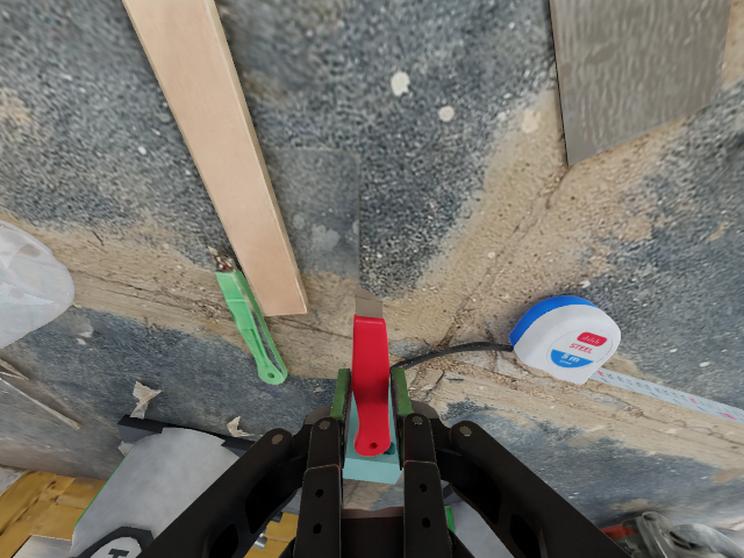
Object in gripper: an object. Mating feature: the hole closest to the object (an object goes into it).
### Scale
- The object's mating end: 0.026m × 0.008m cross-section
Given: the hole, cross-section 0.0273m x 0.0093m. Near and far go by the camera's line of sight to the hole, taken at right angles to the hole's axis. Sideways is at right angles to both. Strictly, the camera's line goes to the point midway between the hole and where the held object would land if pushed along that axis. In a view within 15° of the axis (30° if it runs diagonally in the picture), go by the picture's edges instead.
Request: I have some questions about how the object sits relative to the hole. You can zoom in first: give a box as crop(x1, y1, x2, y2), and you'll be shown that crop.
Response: crop(260, 330, 430, 500)
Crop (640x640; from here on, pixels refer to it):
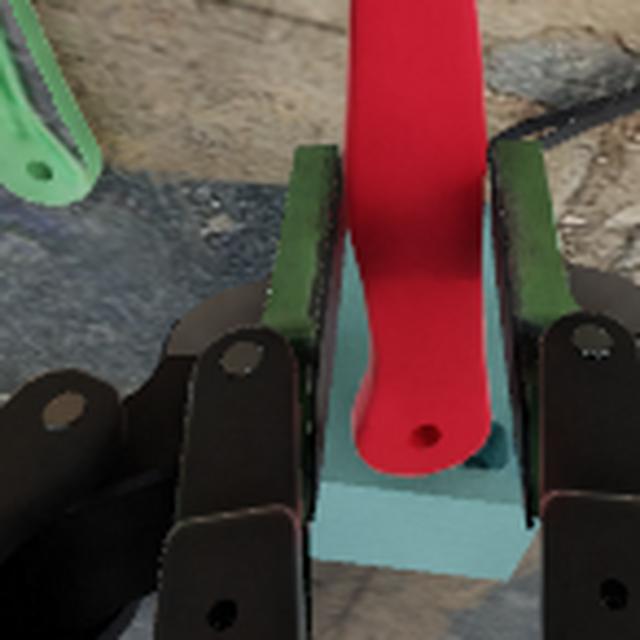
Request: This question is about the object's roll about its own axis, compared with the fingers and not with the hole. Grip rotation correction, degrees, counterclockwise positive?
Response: -6.9°
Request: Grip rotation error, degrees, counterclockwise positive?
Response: +6.9°
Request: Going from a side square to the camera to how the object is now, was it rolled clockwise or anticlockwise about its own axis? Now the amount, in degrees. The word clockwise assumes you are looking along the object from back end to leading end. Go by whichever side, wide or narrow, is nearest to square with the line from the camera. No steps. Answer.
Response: anticlockwise, 5.7 deg
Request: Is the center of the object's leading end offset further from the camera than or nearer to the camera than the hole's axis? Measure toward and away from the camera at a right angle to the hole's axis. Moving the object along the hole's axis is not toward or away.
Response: nearer
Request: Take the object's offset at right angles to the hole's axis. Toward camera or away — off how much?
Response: 11.6 mm toward the camera.
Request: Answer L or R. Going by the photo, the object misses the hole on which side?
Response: L
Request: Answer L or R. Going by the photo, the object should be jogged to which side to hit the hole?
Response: R
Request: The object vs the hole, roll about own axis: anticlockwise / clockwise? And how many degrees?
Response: anticlockwise, 9.3 deg
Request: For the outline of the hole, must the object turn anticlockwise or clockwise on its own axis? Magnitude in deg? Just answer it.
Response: clockwise, 9.3 deg
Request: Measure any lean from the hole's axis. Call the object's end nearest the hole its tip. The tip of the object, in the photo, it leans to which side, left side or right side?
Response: right
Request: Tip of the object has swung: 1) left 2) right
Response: 2
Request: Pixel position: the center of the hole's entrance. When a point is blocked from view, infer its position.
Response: x=444, y=439
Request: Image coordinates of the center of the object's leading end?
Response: x=422, y=457
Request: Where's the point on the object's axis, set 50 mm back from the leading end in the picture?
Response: x=416, y=289
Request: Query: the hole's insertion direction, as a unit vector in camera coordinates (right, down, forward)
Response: [-0.19, 0.84, 0.51]
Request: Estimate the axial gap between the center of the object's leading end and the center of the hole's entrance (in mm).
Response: 13.1 mm
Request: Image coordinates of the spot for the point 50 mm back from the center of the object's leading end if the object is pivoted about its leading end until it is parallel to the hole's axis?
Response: x=481, y=314
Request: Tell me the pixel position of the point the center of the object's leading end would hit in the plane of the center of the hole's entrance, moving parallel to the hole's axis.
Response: x=410, y=488
